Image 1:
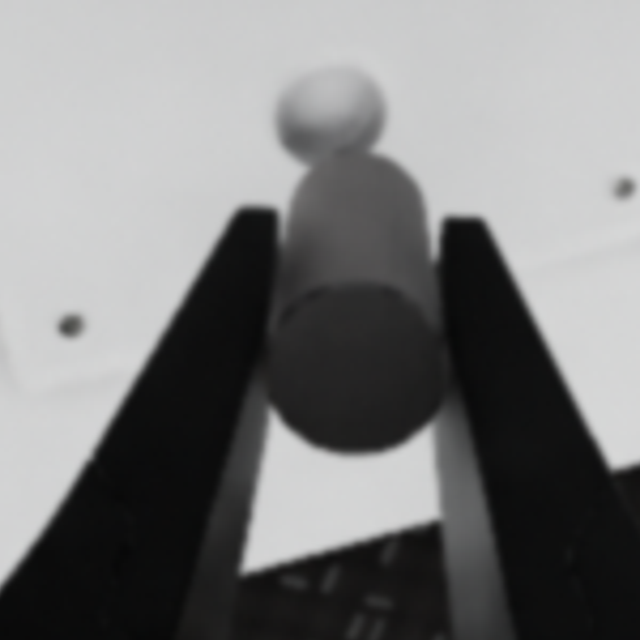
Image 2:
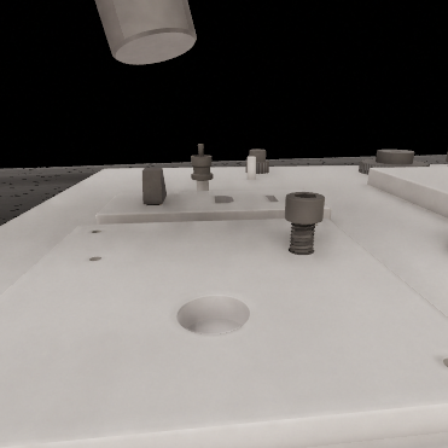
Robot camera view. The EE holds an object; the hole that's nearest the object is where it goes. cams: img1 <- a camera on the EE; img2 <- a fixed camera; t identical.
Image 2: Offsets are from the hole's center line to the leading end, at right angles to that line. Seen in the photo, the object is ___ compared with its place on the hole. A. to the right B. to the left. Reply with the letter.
B
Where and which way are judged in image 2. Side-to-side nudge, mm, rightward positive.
8.4 mm
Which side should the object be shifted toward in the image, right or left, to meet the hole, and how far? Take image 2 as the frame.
Right, 8.4 mm
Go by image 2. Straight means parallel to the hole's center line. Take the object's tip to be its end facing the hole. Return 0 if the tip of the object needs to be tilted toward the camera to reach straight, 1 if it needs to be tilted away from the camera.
1
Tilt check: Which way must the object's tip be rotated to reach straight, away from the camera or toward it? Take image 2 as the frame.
The tip must be rotated 8.4° away from the camera.
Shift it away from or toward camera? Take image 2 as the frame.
Toward
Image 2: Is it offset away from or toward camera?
Away
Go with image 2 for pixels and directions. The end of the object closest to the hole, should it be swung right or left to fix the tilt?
It should be swung left.
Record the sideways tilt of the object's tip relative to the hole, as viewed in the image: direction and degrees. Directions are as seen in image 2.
Right, 12.5°
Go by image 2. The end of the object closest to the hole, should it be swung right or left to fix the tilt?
It should be swung left.
